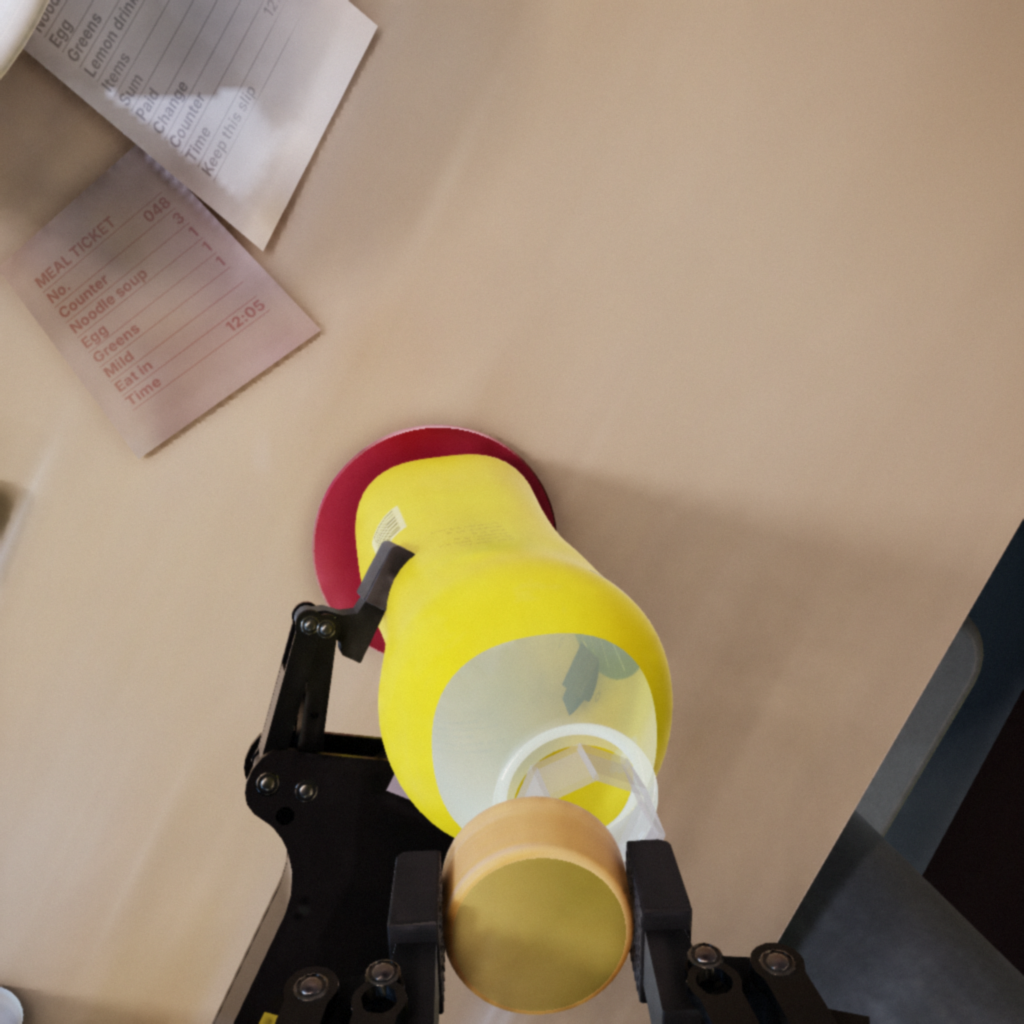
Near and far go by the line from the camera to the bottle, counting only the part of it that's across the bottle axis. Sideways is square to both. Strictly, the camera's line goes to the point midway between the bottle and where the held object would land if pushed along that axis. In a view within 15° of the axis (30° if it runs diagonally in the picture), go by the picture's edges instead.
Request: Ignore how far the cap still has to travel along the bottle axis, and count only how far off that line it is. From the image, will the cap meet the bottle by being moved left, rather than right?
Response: No
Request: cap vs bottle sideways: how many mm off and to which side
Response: 12 mm, left
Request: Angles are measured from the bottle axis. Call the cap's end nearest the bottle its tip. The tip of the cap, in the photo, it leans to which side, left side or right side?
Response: right
